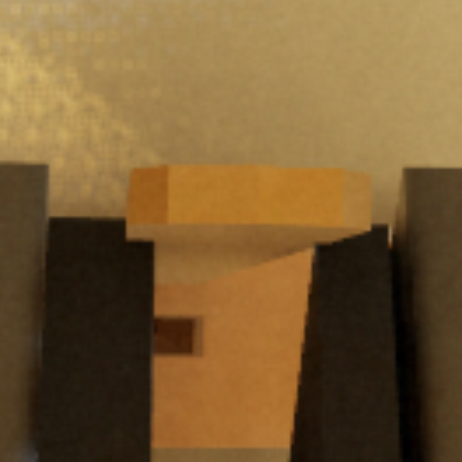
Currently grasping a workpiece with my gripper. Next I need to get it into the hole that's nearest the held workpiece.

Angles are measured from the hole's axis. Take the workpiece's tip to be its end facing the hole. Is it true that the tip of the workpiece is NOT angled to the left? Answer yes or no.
yes

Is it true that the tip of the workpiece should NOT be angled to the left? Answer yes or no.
no

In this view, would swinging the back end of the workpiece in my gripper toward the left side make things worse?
Yes

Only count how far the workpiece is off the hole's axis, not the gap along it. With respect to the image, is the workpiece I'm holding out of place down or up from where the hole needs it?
up

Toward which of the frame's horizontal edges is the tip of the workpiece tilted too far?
Toward the bottom edge

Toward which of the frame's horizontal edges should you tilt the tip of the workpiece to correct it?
Toward the top edge
